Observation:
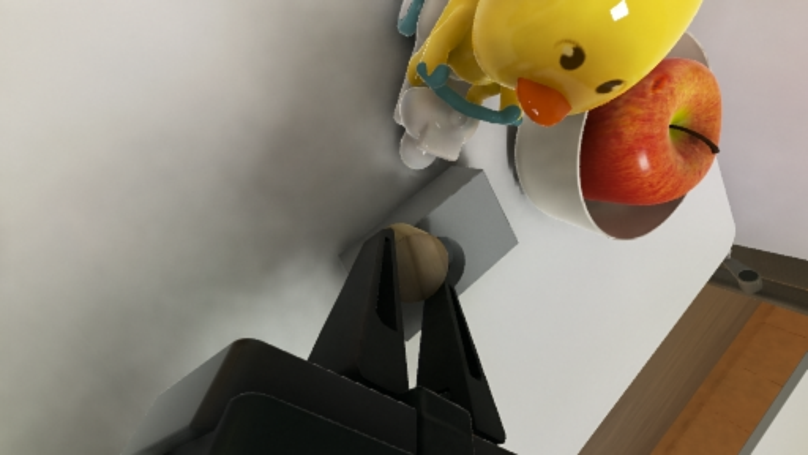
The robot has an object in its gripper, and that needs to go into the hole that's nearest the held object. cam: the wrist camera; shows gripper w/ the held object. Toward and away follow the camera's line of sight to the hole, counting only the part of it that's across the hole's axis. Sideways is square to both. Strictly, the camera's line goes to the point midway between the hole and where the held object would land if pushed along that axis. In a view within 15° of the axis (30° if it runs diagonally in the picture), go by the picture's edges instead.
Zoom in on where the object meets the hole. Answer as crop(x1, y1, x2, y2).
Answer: crop(280, 90, 540, 350)
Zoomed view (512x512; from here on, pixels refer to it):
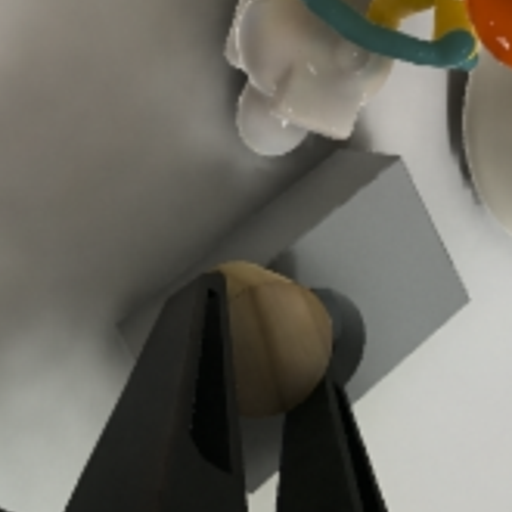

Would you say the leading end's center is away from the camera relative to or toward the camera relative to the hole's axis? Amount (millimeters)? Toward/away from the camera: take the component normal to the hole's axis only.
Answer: Toward, 24.3 mm

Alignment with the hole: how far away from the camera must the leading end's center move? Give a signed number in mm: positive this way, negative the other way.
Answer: 24.3

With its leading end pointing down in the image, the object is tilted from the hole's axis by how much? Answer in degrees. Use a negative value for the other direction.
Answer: 3
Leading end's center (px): (233, 323)
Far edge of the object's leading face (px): (274, 355)
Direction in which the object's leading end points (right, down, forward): [-0.40, -0.20, 0.89]
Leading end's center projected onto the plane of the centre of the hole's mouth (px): (231, 321)
